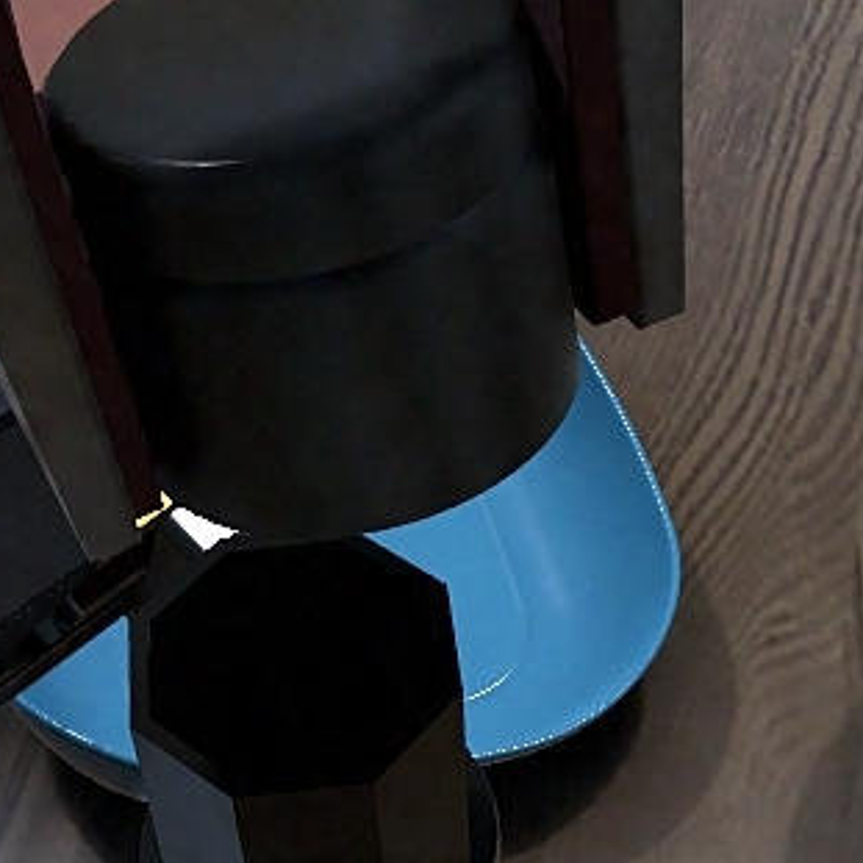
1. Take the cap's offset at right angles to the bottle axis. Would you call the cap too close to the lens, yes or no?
No
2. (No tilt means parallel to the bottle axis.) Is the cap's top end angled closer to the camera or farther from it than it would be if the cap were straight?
It's angled farther from the camera.
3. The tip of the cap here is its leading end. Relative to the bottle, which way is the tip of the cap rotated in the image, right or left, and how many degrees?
Right, 6.3 degrees
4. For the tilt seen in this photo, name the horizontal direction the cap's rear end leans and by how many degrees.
Left, 6.3°
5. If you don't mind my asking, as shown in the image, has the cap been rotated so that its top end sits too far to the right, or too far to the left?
Its top end sits 6.3° too far to the left.
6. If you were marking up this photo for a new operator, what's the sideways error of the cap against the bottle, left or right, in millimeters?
Right, 7 mm
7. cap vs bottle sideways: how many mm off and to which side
7 mm, right
